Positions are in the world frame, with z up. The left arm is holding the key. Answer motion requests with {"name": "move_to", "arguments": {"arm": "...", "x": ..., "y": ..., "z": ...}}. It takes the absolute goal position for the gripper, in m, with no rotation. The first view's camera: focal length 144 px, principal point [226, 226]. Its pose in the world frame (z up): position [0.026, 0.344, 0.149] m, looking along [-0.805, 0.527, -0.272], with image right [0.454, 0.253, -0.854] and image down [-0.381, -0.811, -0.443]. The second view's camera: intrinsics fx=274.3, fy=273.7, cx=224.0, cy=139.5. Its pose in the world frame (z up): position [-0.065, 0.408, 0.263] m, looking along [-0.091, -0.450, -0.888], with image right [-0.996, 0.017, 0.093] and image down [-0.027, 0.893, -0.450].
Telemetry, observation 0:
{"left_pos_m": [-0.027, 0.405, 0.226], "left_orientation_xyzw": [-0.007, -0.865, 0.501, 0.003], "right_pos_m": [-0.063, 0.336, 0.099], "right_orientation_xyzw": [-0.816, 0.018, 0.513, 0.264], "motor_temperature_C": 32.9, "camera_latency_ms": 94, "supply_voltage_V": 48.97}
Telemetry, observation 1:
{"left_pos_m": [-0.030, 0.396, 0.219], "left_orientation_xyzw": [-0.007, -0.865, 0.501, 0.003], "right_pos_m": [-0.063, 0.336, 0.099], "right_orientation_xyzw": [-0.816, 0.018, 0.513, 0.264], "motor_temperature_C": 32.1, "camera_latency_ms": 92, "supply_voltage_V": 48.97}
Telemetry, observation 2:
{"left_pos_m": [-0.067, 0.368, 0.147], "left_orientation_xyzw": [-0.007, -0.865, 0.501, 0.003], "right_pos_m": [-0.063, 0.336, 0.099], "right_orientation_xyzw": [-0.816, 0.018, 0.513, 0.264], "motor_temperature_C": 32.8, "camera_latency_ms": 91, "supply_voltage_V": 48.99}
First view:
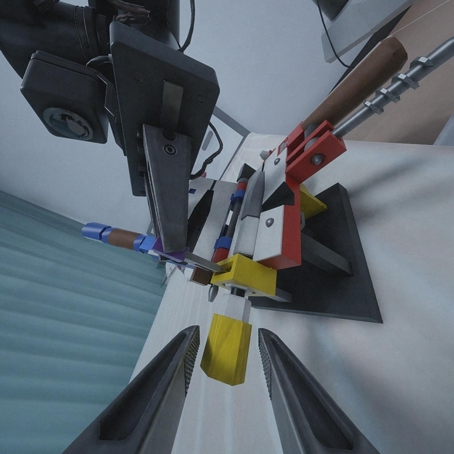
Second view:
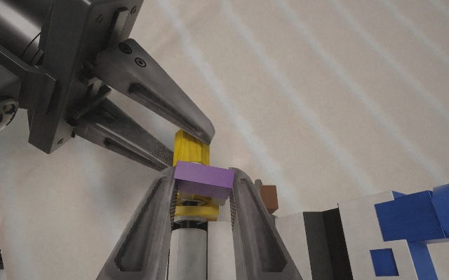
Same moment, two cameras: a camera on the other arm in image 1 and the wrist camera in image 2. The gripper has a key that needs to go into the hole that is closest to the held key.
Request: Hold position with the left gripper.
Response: {"name": "move_to", "arguments": {"arm": "left", "x": -0.067, "y": 0.368, "z": 0.147}}
